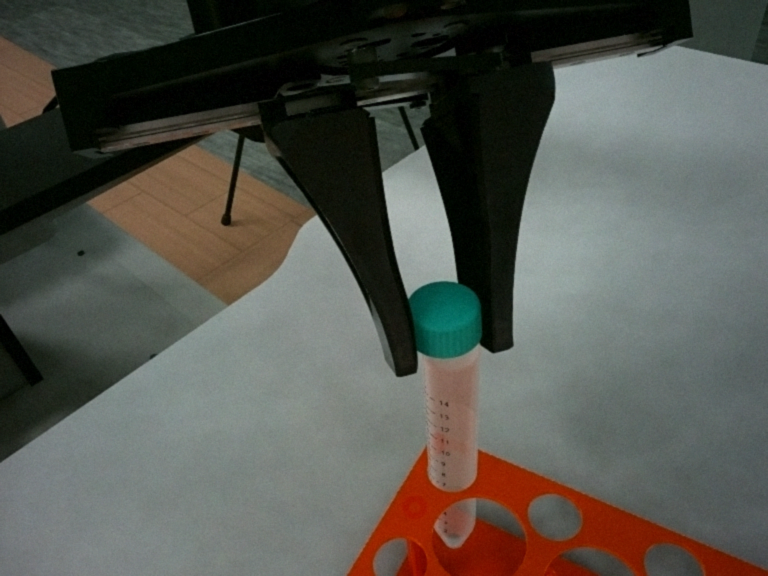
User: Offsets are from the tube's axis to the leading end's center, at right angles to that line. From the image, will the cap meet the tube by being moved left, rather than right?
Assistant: No

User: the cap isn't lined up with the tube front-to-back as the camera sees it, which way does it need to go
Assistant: forward, toward the camera

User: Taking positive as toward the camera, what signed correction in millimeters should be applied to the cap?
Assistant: +4.2 mm

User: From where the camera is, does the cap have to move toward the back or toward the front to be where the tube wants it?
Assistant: front
